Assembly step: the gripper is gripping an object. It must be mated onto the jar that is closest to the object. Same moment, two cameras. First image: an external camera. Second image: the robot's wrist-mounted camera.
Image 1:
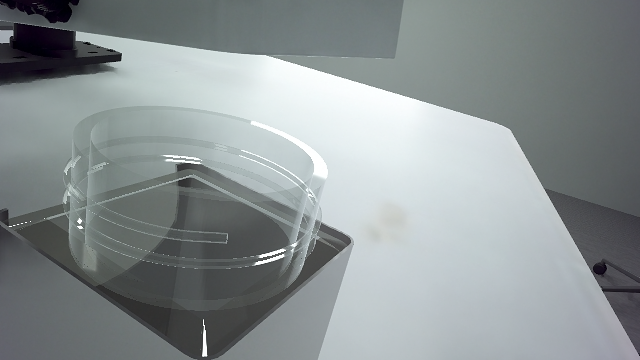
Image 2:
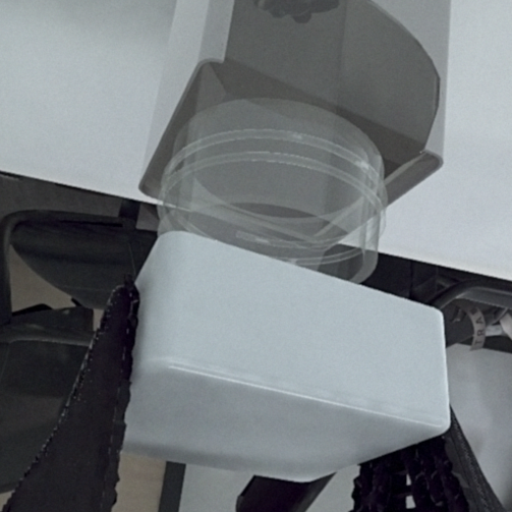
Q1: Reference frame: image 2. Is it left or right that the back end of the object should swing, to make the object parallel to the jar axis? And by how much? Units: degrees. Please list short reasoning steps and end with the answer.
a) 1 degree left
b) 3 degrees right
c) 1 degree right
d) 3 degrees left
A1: Leading end at [256, 334]
20 mm back along its center line: [250, 420]
If it were straight, that would be at [244, 422]
The difference has a component of 5.5 px right
At about 4.72 px/mm, that's 5.5 / 4.72 = 1.2 mm
Its back end leans asin(1.2 / 20) = 3° that way, so its leading end points left
=> d

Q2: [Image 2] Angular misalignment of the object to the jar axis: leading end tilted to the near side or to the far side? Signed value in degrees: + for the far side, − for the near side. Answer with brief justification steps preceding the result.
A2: Leading end at [256, 334]
20 mm back along its center line: [250, 420]
If it were straight, that would be at [244, 422]
The difference has a component of 2.2 px to the near side
At about 0.79 px/mm, that's 2.2 / 0.79 = 2.8 mm
Its back end leans asin(2.8 / 20) = 8° that way, so its leading end points to the far side
=> 8

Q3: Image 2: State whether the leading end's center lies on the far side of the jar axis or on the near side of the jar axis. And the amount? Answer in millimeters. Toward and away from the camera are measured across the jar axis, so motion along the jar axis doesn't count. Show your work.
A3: Image 2: leading end at [256, 334], jar at [266, 254]
Image 1: leading end at [211, 40], jar at [210, 144]
Let g be the gap along the axis, d the offset away from image 2's camera, and s the offset to the right in image 2
s ≈ 0.2 mm
In image 2 it looks 17.8 mm out along the axis: 0.9 g + 0.43 d = 17.8
In image 1 it looks -3.1 mm across the axis (right is positive): 0.95 d + 0.3 s = -3.1
Solving: g = 21.4 mm, d = -3.3 mm
=> Near side, 3.3 mm
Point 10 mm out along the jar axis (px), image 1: [217, 99]
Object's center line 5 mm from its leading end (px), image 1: [211, 13]
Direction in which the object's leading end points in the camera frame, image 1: [-0.11, 0.95, 0.30]
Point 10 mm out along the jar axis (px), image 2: [261, 293]
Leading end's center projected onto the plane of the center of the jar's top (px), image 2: [268, 248]
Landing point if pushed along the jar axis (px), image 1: [196, 140]

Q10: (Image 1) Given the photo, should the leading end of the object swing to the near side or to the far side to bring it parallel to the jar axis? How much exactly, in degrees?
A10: Far side, 6 degrees
